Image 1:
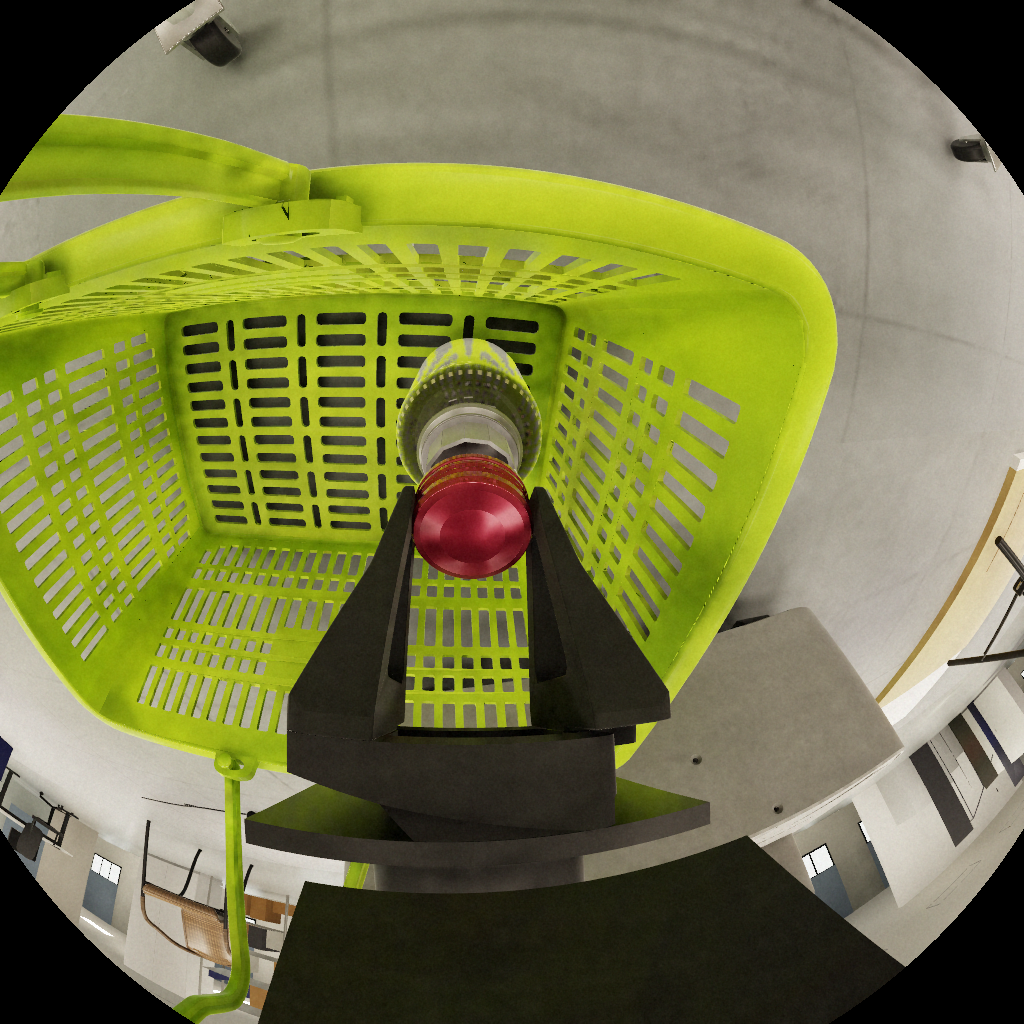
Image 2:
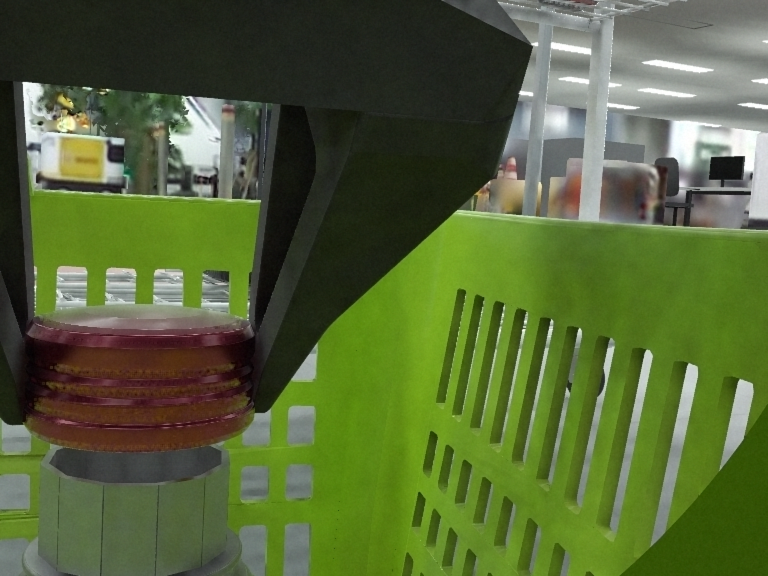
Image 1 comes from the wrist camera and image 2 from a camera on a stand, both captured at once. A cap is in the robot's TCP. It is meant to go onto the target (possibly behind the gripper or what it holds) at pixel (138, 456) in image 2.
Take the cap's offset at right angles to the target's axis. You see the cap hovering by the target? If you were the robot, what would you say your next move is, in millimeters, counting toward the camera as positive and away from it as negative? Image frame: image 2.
-5 mm
